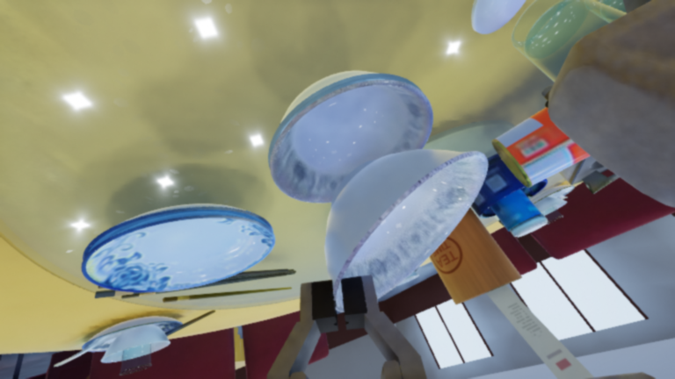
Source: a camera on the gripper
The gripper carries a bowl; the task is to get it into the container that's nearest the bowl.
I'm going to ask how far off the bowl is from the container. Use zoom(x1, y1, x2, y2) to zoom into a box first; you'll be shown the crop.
zoom(160, 10, 510, 360)
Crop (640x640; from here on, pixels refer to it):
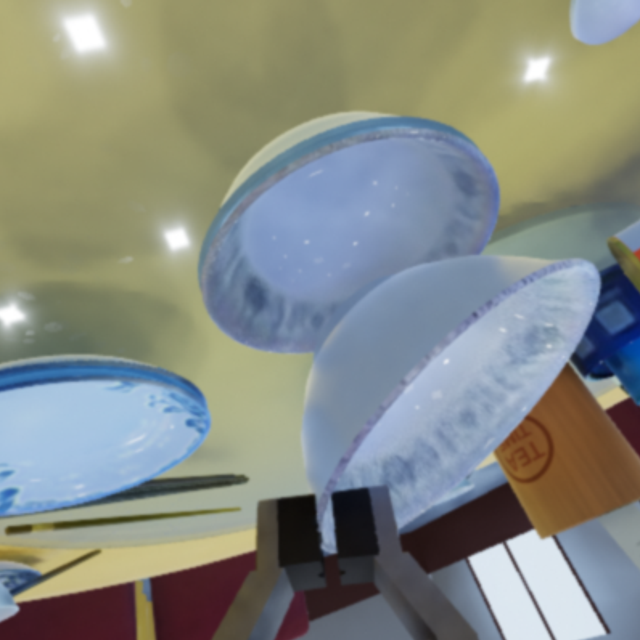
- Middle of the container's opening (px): (358, 268)
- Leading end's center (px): (368, 332)
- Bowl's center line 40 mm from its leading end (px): (449, 407)
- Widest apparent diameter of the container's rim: 306 px
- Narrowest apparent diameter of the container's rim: 181 px
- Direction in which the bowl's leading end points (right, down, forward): [-0.58, -0.59, 0.56]
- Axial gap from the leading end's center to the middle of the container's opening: 23.3 mm
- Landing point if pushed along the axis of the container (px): (346, 284)
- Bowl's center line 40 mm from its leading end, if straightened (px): (416, 432)
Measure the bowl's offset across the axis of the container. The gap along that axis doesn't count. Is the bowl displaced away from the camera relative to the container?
Yes
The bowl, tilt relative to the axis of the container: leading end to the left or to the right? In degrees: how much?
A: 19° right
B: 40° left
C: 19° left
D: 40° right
C
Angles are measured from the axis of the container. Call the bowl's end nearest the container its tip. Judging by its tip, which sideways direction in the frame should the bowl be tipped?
Right
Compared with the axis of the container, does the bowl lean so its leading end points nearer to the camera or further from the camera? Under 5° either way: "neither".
neither
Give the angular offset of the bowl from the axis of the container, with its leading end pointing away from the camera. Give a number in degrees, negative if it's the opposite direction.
4
